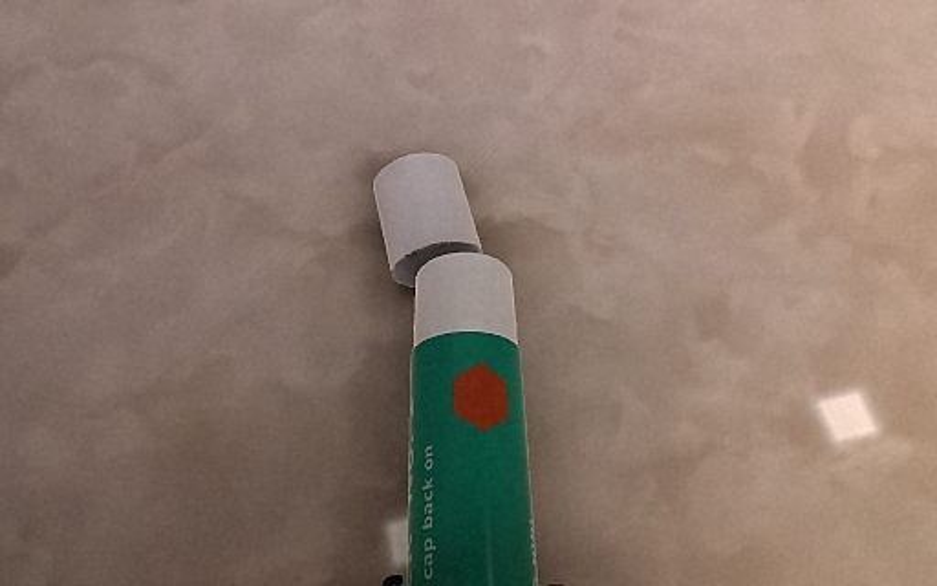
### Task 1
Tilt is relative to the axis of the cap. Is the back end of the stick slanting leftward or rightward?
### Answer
It slants leftward.
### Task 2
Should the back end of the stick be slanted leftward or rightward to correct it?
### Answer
It should be slanted rightward.
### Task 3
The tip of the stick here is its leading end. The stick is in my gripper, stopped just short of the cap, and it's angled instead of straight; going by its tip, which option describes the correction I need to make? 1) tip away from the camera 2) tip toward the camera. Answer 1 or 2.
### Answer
2
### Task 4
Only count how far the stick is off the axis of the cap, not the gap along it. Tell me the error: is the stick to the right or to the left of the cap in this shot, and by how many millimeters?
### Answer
To the right, 4.3 millimeters
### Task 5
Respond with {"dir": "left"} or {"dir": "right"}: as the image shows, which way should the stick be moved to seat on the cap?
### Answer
{"dir": "left"}
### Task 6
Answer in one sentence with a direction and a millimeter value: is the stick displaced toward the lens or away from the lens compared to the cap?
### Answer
It is displaced 11.3 mm toward the lens.
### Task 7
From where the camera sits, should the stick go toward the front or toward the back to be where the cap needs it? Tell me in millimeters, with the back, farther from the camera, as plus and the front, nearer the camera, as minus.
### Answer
+11.3 mm
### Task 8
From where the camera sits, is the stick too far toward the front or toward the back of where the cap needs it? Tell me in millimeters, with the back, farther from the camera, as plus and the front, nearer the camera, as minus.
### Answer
-11.3 mm
